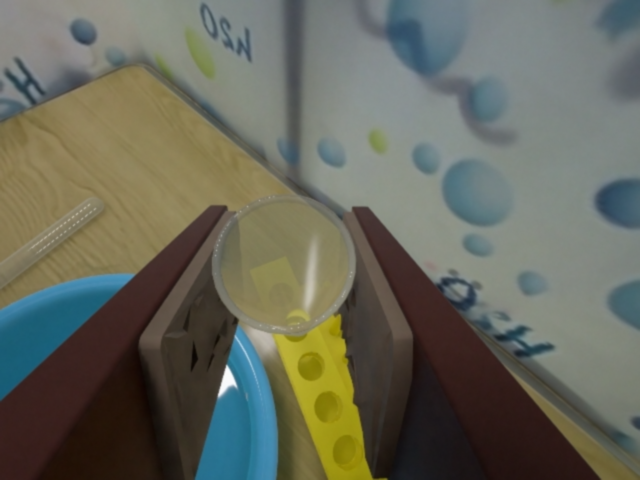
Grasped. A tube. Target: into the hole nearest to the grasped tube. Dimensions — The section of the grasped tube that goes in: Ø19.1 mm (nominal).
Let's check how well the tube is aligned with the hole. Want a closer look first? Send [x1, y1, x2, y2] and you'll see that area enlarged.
[230, 260, 340, 370]
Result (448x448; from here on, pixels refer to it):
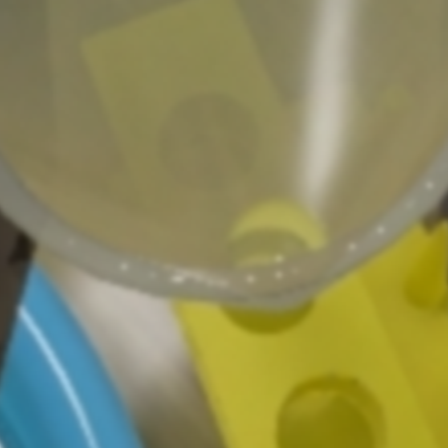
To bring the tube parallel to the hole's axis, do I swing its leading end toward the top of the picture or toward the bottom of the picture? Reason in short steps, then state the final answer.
Leading end at [278, 254]
50 mm back along its center line: [275, 239]
If it were straight, that would be at [285, 174]
The difference has a component of 63.9 px toward the bottom of the picture
At about 6.83 px/mm, that's 63.9 / 6.83 = 9.4 mm
Its rear end leans asin(9.4 / 50) = 11° that way, so its leading end points toward the top of the picture
Answer: Down
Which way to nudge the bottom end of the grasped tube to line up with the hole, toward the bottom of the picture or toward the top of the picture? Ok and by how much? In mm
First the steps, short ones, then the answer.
Leading end at [278, 254], hole at [267, 279]
Gap along the axis ≈ 32.9 mm
Pushed straight in, it lands at [275, 292]
Its miss has a component of 12.8 px toward the bottom of the picture
Scale that way ≈ 5.02 px/mm
Offset = 12.8 / 5.02 = 2.5 mm
Answer: 2.5 mm up
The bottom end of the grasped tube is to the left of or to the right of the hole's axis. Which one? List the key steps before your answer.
Leading end at [278, 254], hole at [267, 279]
Gap along the axis ≈ 32.9 mm
Pushed straight in, it lands at [275, 292]
Its miss has a component of 8.6 px to the right
Scale that way ≈ 4.94 px/mm
Offset = 8.6 / 4.94 = 1.7 mm
Answer: Right
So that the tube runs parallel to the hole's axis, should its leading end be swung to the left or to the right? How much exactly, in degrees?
1° left
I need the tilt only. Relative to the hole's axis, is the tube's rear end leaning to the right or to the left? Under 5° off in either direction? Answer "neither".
neither
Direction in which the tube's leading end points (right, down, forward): [-0.05, 0.29, 0.96]
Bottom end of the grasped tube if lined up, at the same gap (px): [269, 239]
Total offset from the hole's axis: 3.1 mm
